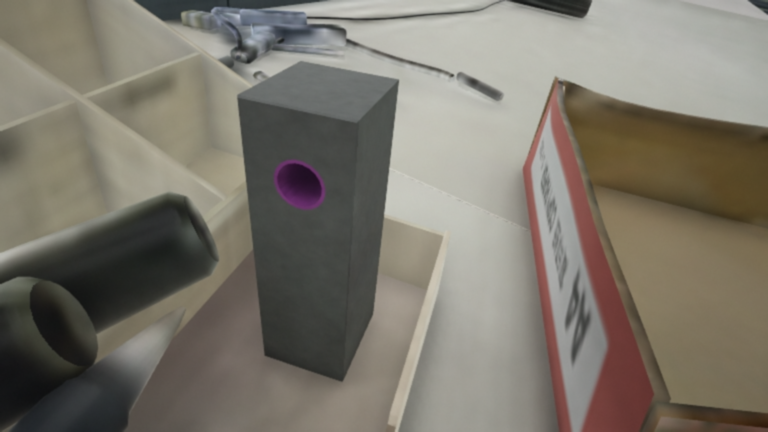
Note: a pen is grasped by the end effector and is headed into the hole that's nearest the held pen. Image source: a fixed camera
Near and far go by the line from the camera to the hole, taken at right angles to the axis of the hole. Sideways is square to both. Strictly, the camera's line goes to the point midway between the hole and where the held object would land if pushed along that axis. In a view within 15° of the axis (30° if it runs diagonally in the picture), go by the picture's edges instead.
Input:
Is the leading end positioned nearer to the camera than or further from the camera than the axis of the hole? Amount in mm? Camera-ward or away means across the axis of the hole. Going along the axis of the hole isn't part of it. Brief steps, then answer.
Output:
Leading end at (183, 308), hole at (299, 185)
Gap along the axis ≈ 40.2 mm
Pushed straight in, it lands at (293, 192)
Its miss has a component of 9.0 px further from the camera
Scale that way ≈ 3.16 px/mm
Offset = 9.0 / 3.16 = 2.8 mm
Final answer: 2.8 mm further

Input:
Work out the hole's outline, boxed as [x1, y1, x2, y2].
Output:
[277, 163, 321, 206]

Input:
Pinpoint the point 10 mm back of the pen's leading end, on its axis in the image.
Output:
(139, 356)

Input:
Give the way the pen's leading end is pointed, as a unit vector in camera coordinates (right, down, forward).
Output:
[0.30, -0.55, 0.78]

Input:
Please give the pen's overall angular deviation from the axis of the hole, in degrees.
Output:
2
